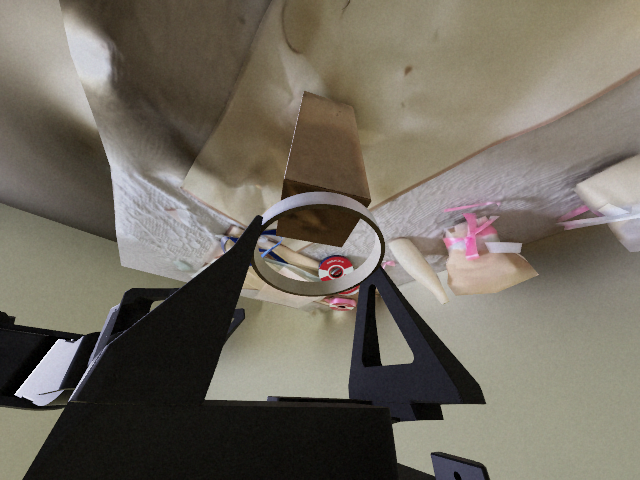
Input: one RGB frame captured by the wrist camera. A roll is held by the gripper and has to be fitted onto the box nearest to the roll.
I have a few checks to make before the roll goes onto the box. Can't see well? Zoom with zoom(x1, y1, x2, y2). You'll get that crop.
zoom(210, 100, 450, 340)
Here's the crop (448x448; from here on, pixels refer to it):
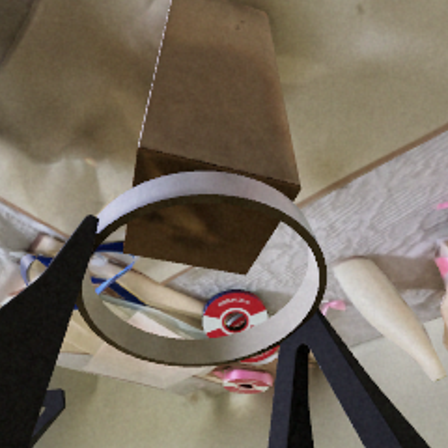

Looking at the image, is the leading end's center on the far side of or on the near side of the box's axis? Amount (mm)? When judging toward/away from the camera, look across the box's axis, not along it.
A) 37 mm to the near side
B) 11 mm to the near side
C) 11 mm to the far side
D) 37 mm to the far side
B

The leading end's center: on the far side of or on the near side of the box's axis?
near side

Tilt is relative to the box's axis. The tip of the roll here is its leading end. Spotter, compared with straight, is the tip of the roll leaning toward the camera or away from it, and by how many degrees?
Away from the camera, 11°

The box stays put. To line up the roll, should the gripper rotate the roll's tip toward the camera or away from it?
Rotate the tip 11° toward the camera.

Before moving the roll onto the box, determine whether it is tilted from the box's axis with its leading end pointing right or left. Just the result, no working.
left

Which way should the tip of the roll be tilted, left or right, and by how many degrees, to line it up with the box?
Right, 5 degrees
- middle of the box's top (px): (202, 225)
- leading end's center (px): (200, 275)
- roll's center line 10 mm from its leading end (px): (202, 296)
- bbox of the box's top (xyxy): [122, 149, 302, 276]
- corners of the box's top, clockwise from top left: (136, 149), (302, 188), (246, 276), (122, 253)
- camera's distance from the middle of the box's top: 15.6 cm
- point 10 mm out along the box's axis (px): (201, 243)
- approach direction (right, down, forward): [0.03, -0.80, 0.60]
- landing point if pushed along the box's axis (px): (203, 205)
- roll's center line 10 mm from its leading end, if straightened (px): (199, 300)
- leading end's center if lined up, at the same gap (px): (199, 292)
